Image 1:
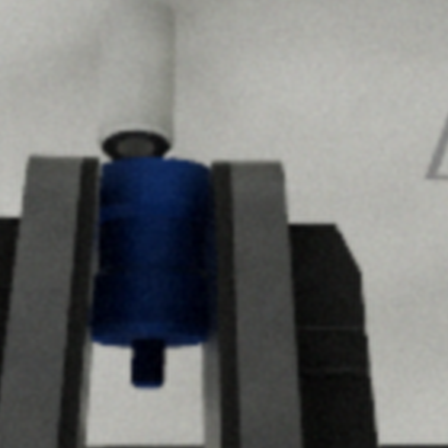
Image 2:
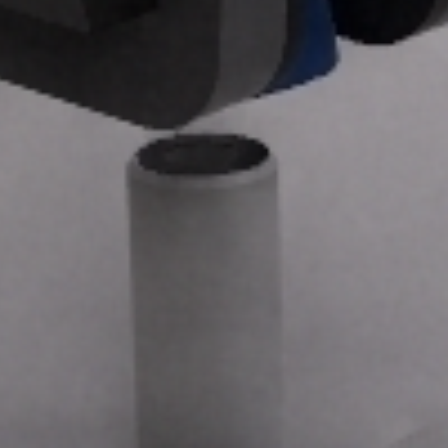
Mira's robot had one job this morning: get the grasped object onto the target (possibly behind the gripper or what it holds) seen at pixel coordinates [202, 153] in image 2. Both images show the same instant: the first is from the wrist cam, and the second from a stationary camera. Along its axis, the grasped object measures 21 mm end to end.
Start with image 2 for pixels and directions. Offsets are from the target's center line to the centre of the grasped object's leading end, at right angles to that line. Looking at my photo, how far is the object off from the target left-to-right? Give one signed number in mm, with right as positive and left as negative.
+1.3 mm
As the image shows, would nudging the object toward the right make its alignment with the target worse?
Yes
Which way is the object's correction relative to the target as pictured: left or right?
Left
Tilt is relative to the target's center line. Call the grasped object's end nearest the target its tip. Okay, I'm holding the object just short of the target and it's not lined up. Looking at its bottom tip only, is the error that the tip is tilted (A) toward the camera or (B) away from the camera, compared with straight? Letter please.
A
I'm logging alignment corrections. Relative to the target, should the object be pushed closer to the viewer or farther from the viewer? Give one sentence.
It should be pushed farther from the viewer.
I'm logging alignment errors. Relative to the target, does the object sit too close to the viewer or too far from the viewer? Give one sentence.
It sits too close to the viewer.
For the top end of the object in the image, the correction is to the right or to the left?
right
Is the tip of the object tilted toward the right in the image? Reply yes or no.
yes
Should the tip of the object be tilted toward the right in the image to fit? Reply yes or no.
no
